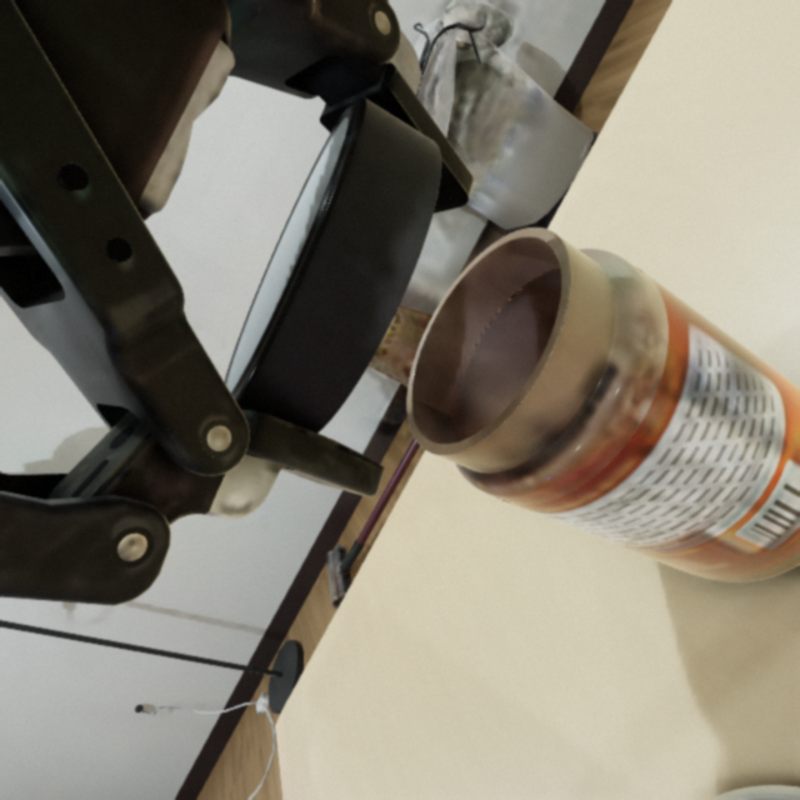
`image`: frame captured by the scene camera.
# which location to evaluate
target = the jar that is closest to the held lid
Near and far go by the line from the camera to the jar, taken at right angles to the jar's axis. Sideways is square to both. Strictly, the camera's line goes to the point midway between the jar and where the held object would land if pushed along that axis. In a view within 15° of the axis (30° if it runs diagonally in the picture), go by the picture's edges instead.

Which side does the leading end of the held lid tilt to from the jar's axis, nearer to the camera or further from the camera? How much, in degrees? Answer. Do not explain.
Nearer, 3°
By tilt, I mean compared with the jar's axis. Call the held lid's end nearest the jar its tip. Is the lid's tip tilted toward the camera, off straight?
Yes.
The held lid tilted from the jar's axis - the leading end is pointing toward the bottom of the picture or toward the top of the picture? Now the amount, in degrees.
Up, 2°
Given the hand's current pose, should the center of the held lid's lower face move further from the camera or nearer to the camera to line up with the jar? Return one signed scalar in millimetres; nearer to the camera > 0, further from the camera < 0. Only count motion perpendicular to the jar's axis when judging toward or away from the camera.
-5.0
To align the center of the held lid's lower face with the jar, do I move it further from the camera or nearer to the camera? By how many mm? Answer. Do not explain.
Further, 5.0 mm
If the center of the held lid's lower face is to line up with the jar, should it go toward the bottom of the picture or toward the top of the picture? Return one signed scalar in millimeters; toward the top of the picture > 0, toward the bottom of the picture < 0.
4.6
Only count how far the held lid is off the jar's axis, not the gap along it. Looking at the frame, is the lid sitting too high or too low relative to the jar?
Too low
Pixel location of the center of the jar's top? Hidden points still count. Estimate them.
(474, 339)
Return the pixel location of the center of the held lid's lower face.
(352, 294)
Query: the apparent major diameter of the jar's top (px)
254 px
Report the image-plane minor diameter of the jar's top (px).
124 px
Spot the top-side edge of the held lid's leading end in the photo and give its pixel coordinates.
(423, 142)
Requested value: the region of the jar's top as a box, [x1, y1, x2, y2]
[406, 225, 570, 454]
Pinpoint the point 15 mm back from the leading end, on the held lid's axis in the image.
(292, 265)
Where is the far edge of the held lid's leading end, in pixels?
(329, 279)
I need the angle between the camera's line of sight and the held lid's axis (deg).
78°
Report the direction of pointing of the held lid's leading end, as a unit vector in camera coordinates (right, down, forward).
[0.86, 0.36, 0.37]
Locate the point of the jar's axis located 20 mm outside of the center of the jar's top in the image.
(414, 306)
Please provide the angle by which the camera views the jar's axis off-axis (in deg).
61°
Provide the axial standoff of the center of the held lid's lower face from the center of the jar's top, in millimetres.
37.0 mm
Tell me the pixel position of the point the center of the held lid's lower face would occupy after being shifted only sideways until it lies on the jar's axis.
(356, 274)
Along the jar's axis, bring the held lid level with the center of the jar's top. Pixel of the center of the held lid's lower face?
(474, 358)
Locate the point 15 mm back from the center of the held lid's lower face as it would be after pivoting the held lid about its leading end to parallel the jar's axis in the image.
(294, 264)
